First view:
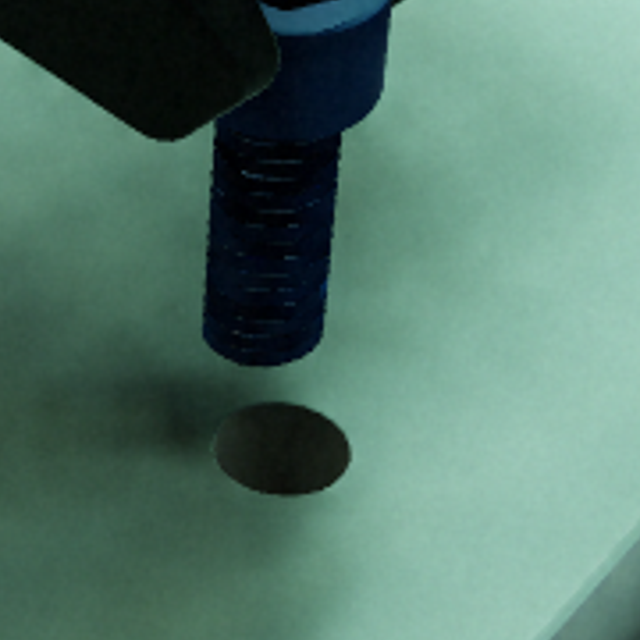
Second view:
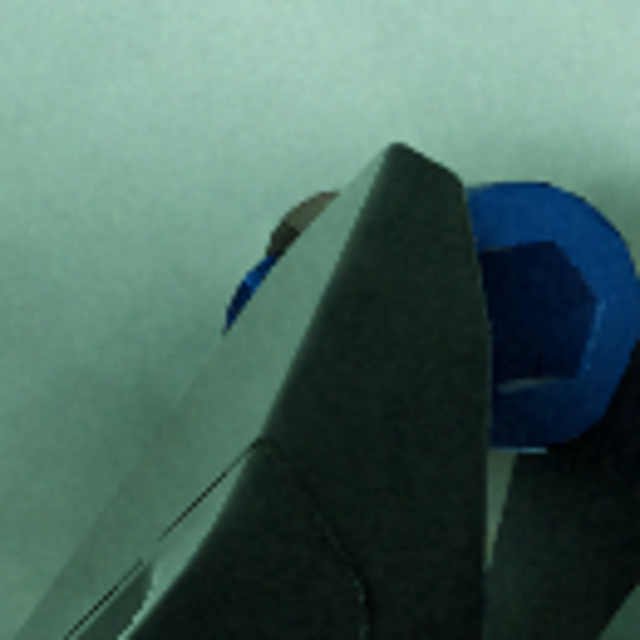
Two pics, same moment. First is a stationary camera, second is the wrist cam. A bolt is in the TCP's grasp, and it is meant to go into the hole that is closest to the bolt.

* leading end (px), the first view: [262, 331]
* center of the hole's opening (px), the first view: [282, 447]
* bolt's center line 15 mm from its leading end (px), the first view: [276, 151]
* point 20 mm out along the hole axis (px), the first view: [313, 207]
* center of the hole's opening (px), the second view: [342, 272]
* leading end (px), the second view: [291, 326]
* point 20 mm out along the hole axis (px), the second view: [494, 248]
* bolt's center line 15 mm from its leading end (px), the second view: [410, 320]
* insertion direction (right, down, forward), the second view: [-0.50, 0.19, 0.84]
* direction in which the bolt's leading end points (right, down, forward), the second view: [-0.52, 0.16, 0.84]
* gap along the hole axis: 5.1 mm
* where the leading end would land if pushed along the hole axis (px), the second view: [256, 330]
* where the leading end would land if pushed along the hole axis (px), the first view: [255, 389]
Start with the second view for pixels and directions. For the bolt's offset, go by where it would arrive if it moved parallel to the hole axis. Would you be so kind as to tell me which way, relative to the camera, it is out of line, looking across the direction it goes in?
Toward the camera
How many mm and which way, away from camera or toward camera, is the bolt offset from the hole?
5.4 mm toward the camera.
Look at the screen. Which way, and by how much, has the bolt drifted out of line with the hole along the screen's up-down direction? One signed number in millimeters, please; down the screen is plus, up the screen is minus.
+2.5 mm
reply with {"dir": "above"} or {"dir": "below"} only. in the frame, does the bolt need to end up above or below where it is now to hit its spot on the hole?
{"dir": "above"}
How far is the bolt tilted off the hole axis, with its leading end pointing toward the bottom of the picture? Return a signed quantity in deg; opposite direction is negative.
-2
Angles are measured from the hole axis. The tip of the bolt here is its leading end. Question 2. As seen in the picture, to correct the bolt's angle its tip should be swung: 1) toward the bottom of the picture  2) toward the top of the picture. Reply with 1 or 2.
1
